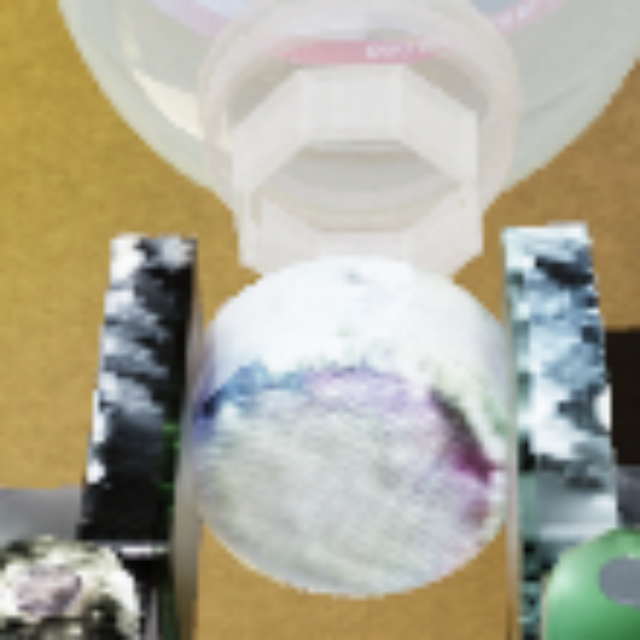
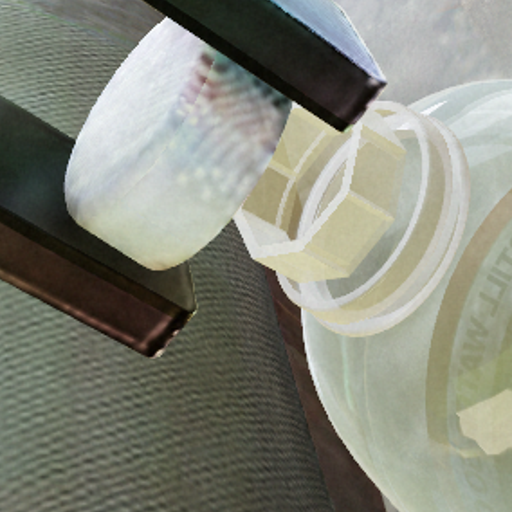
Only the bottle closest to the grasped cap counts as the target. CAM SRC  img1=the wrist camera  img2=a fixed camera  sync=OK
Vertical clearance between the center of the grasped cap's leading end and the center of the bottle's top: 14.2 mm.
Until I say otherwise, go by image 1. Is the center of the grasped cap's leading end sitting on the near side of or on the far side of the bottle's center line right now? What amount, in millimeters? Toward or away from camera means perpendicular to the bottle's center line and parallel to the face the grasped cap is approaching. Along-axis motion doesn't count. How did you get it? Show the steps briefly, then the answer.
Image 1: leading end at (354, 394), bottle at (357, 219)
Image 2: leading end at (215, 152), bottle at (295, 170)
Let g be the gap along the axis, d the offset away from image 1's camera, and s the offset to the right in image 1
s ≈ -0.2 mm
In image 1 it looks 14.0 mm out along the axis: 0.67 g + 0.74 d = 14.0
In image 2 it looks 8.5 mm out along the axis: 0.82 g - 0.53 d - 0.22 s = 8.5
Solving: g = 14.2 mm, d = 6.0 mm
Answer: Far side, 6.0 mm
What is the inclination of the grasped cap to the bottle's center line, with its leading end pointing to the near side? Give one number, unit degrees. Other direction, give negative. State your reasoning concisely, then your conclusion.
Leading end at (354, 394)
10 mm back along its center line: (352, 471)
If it were straight, that would be at (353, 487)
The difference has a component of 14.3 px to the near side
At about 8.57 px/mm, that's 14.3 / 8.57 = 1.7 mm
Its tail end leans asin(1.7 / 10) = 10° that way, so its leading end points to the far side
Answer: -10
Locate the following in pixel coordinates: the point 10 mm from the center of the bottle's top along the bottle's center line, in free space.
(357, 304)
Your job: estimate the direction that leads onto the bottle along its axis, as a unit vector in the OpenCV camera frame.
[0.05, -0.73, 0.68]
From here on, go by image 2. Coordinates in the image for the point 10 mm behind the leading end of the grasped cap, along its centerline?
(141, 105)
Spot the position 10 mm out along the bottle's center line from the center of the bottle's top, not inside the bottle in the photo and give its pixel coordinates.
(233, 135)
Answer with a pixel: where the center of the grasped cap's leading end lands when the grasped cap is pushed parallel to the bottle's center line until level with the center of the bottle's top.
(309, 204)
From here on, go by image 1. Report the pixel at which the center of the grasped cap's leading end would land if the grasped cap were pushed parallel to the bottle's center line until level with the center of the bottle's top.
(355, 272)
